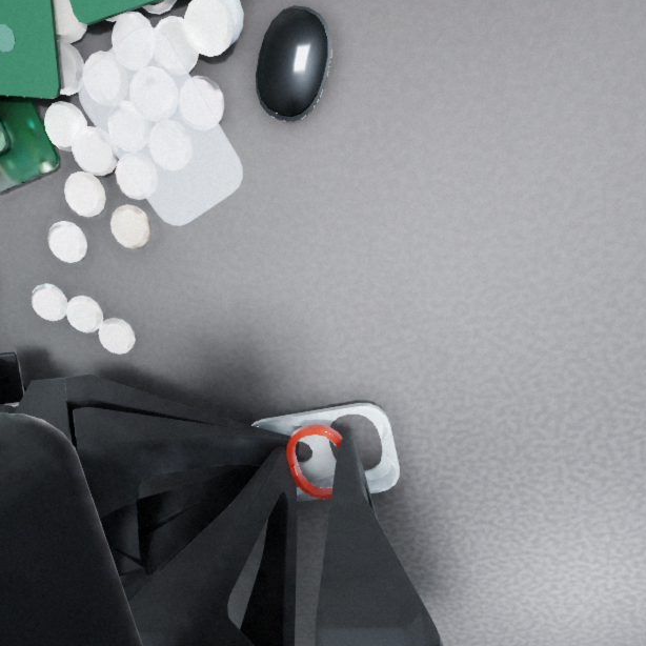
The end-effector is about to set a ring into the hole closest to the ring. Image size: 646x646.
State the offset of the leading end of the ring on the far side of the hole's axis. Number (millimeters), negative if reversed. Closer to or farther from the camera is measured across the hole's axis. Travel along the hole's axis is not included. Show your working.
Leading end at (320, 459), hole at (320, 457)
Gap along the axis ≈ 4.7 mm
Pushed straight in, it lands at (321, 451)
Its miss has a component of 5.1 px to the near side
Scale that way ≈ 2.33 px/mm
Offset = 5.1 / 2.33 = 2.2 mm
Final answer: -2.2
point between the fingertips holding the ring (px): (317, 454)
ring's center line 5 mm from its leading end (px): (318, 467)
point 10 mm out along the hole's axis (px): (318, 473)
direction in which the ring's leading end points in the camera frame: [0.21, -0.36, 0.91]
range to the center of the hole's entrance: 16.3 cm
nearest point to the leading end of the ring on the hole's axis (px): (319, 464)
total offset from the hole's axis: 2.2 mm
